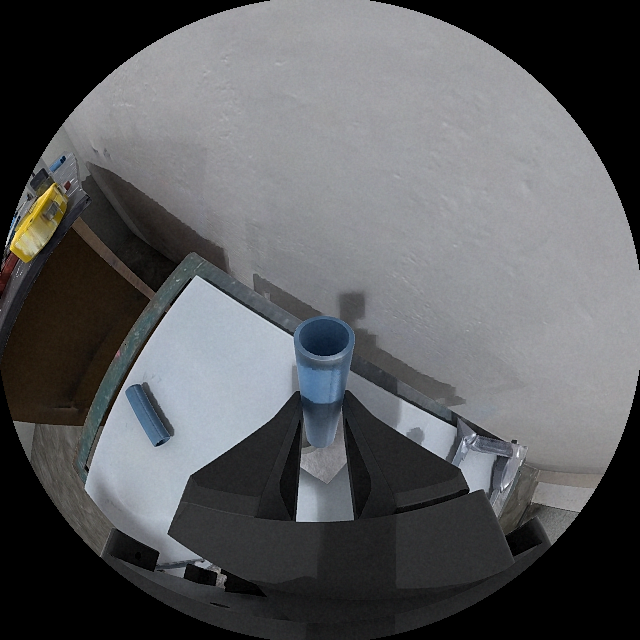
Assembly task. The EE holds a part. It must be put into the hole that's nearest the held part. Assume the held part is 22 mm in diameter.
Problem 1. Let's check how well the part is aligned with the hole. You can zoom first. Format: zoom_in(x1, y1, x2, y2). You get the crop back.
zoom_in(250, 370, 390, 510)
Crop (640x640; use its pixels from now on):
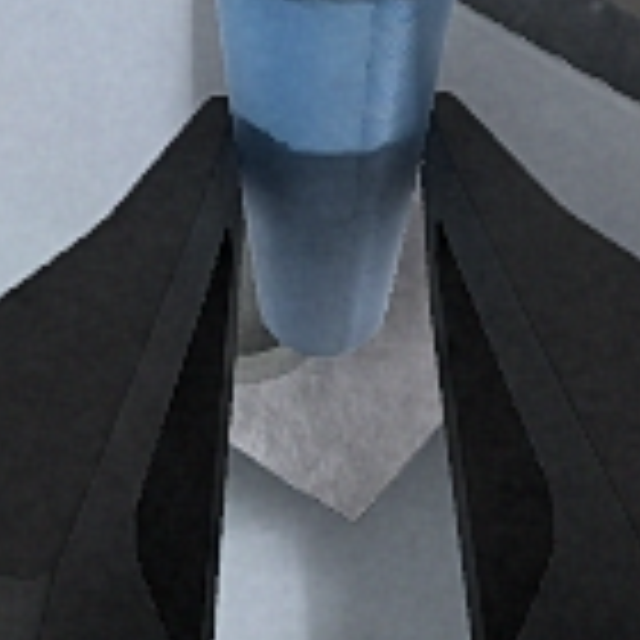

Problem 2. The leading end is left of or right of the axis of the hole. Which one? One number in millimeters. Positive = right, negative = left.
14.0

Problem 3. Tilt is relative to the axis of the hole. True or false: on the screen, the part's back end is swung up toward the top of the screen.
True

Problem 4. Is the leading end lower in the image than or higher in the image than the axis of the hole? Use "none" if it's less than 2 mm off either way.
none

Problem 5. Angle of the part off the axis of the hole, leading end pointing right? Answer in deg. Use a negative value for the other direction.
3

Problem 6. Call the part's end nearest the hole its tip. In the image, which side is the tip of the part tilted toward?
Right
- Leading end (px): (323, 297)
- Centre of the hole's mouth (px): (240, 296)
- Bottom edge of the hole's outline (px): (240, 370)
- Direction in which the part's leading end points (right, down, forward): [-0.01, 0.73, 0.68]
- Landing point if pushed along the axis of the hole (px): (320, 292)
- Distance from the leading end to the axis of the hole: 14.1 mm
